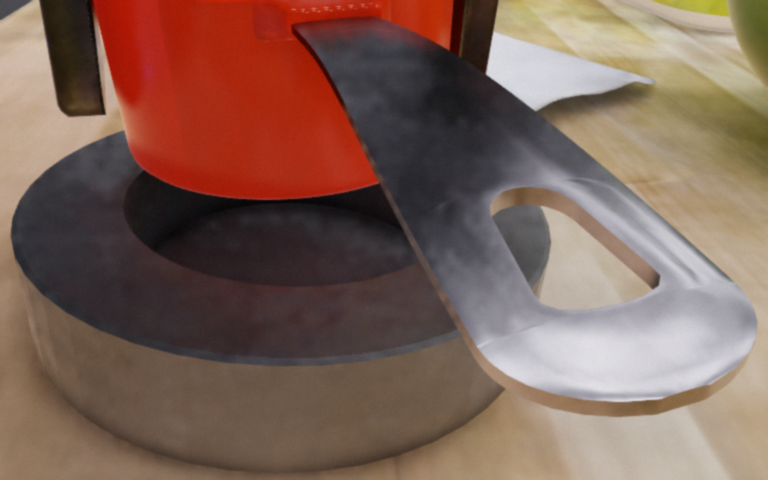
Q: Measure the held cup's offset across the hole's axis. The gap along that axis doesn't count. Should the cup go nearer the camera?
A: Yes

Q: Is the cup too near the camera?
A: No

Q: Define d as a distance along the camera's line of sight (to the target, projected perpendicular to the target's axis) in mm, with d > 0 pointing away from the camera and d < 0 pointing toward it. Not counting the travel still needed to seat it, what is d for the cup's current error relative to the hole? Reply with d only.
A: 4.2

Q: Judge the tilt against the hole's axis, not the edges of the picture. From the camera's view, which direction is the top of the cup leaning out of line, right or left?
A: Left

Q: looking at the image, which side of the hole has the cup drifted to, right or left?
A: left

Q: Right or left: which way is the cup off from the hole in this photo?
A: It's off to the left.
